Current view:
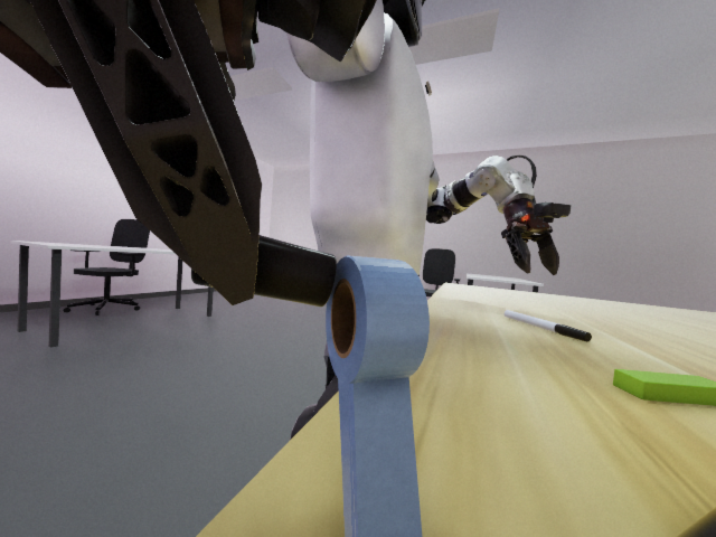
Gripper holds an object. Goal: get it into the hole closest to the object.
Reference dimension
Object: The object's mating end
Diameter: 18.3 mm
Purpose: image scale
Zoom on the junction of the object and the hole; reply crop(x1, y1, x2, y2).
crop(170, 170, 430, 430)
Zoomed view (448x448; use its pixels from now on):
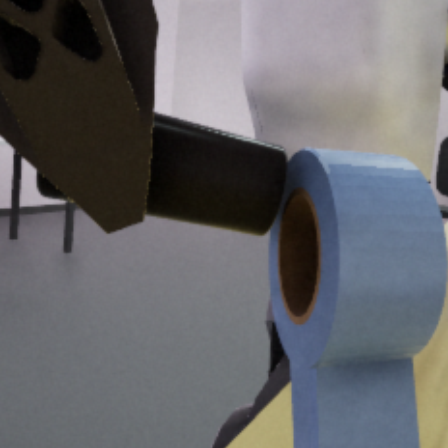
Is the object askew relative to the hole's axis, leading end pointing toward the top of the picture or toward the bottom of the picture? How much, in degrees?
Down, 10 degrees
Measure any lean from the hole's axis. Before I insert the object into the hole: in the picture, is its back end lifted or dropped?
Lifted
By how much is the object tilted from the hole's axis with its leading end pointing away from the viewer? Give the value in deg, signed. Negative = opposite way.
0
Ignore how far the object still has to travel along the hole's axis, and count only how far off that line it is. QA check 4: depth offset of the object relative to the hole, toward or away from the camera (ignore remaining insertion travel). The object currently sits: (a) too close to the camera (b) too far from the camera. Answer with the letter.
b
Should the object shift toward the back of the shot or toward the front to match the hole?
Toward the front
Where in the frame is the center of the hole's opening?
(296,254)
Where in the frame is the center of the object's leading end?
(272,191)
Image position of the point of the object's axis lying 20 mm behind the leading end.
(167,167)
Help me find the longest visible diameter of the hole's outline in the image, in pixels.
122 px
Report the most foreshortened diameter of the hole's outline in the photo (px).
39 px
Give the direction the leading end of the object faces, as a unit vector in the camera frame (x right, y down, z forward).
[0.91, 0.23, 0.35]
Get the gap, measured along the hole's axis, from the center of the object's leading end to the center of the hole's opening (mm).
3 mm
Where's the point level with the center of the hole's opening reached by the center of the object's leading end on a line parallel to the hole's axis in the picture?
(284,191)
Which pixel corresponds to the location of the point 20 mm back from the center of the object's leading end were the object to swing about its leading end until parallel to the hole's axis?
(165,186)
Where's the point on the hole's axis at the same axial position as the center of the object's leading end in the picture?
(282,254)
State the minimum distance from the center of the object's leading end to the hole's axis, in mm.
14 mm
